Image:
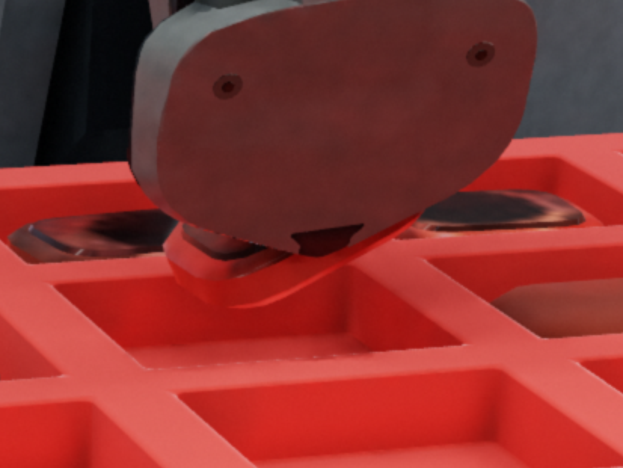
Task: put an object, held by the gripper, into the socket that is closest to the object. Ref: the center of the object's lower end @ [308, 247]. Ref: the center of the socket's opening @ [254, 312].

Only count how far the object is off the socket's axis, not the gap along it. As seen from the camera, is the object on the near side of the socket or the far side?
far
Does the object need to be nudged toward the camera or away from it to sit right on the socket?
Toward it
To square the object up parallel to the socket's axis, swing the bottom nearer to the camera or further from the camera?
Nearer
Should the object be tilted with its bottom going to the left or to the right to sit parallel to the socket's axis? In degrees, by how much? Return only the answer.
22° left
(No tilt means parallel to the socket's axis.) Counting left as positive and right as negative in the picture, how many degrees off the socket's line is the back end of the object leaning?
22°
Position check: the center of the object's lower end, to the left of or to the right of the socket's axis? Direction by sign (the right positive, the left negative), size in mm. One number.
8
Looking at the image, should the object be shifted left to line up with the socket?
Yes
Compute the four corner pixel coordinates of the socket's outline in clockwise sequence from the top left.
[41, 282], [350, 262], [475, 344], [147, 368]
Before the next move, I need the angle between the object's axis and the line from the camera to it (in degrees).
67
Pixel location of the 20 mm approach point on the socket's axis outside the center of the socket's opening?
[257, 187]
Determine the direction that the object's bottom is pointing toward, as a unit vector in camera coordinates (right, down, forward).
[0.35, 0.84, 0.43]
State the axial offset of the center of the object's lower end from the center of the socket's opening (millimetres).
10
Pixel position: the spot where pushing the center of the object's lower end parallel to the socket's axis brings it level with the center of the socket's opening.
[306, 308]
